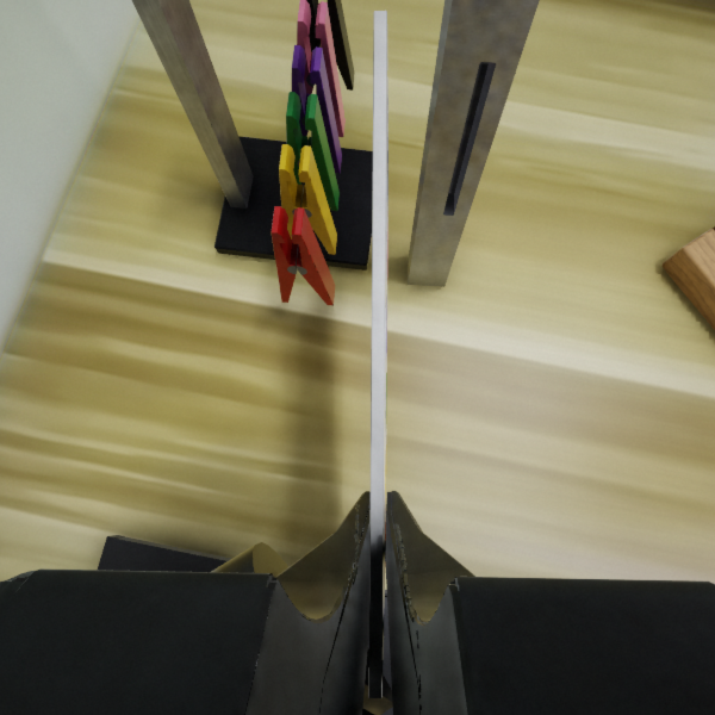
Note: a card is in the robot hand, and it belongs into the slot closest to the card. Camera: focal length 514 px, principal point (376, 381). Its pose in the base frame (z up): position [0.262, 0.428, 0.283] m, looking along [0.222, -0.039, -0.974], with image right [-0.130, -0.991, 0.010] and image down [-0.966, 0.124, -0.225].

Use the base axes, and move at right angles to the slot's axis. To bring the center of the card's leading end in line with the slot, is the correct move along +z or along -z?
-z

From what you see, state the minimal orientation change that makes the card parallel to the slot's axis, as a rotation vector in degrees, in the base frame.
[3, 13, -3]

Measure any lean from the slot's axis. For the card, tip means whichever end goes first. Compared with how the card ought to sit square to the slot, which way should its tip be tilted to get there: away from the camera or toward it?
Away from the camera

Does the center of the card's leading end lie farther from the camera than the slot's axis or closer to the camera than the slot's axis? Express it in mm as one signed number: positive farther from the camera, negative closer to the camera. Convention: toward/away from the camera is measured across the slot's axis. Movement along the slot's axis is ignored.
-35.8

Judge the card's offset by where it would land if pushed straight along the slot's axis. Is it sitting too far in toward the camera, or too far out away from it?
Too far in toward the camera

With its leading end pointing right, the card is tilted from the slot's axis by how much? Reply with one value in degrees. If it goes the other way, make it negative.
-2

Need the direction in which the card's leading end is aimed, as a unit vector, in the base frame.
[0.96, -0.13, 0.23]

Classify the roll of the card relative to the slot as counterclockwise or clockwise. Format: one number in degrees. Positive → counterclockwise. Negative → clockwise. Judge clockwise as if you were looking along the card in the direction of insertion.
1

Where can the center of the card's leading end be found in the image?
(383, 106)

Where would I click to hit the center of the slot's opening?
(464, 155)

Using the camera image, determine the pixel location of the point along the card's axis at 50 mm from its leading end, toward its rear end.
(381, 274)

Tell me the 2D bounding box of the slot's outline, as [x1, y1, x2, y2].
[443, 61, 496, 215]

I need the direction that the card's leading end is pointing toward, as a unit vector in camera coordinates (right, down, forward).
[0.01, -1.00, 0.00]

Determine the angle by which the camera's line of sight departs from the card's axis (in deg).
62°

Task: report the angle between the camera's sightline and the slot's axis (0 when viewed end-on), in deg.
53°

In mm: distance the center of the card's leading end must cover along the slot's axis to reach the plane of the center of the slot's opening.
10.7 mm

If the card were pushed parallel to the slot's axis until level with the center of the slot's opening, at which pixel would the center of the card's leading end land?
(385, 76)
